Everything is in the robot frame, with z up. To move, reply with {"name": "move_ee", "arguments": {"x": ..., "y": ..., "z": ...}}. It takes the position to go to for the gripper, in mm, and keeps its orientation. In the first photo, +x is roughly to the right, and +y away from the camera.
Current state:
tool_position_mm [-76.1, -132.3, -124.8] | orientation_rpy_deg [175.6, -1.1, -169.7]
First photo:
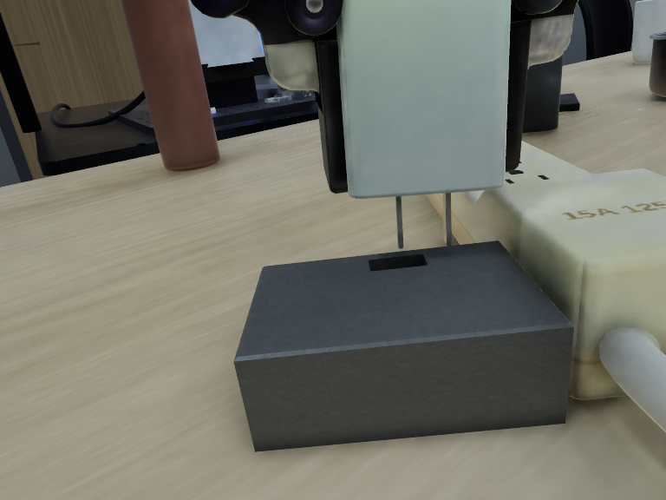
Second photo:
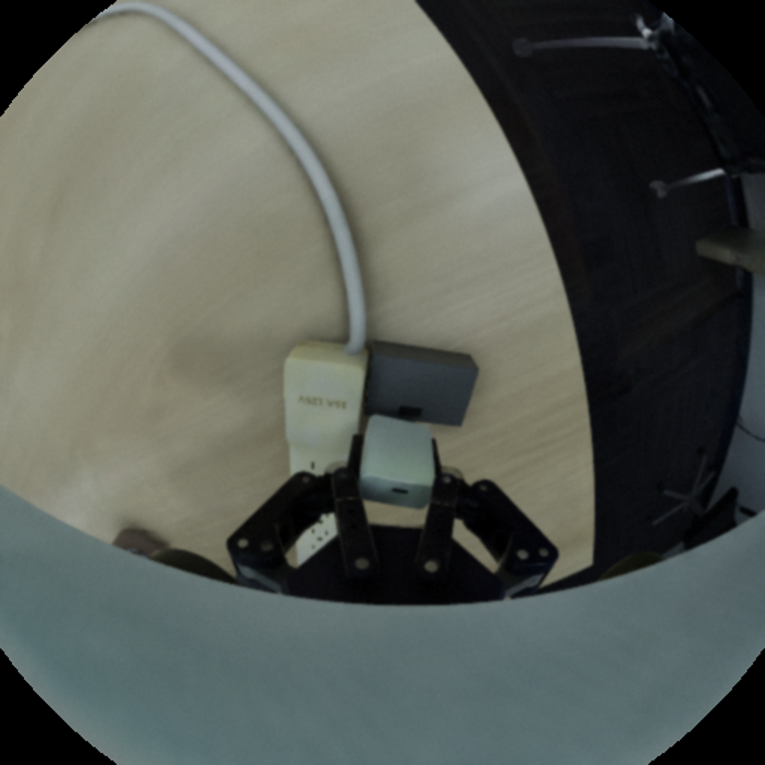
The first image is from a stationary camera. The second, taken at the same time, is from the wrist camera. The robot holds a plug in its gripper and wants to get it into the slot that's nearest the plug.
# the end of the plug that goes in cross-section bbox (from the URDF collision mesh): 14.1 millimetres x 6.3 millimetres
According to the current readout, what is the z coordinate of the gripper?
-124.8
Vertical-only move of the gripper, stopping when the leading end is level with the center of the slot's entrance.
{"name": "move_ee", "arguments": {"x": -76.1, "y": -132.3, "z": -127.8}}
